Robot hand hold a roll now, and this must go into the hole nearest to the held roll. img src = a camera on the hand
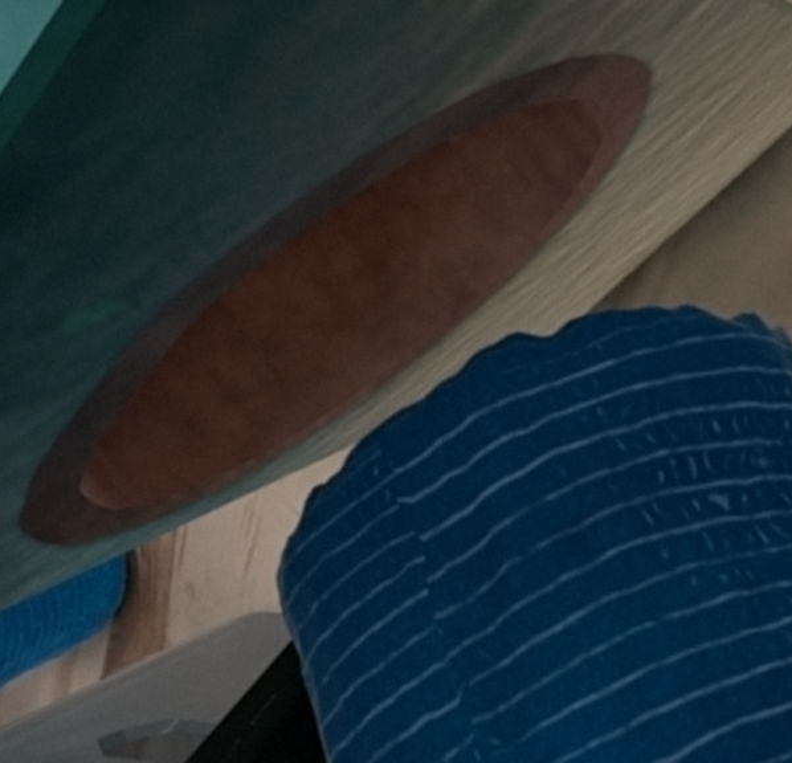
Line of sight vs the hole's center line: 76°

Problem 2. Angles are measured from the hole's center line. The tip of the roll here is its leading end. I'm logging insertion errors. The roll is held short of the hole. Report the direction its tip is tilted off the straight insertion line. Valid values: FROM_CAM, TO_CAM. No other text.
FROM_CAM
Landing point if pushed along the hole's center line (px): [410, 282]
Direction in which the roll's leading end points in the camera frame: [-0.37, -0.85, 0.38]
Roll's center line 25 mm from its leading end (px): [647, 713]
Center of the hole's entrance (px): [363, 314]

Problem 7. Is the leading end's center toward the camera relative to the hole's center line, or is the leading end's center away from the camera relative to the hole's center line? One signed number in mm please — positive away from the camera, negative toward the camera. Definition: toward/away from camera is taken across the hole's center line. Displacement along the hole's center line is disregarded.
1.1
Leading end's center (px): [538, 442]

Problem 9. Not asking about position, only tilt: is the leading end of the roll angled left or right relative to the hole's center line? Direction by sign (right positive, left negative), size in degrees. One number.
16

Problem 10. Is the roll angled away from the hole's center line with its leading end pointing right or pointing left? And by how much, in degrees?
Right, 16°
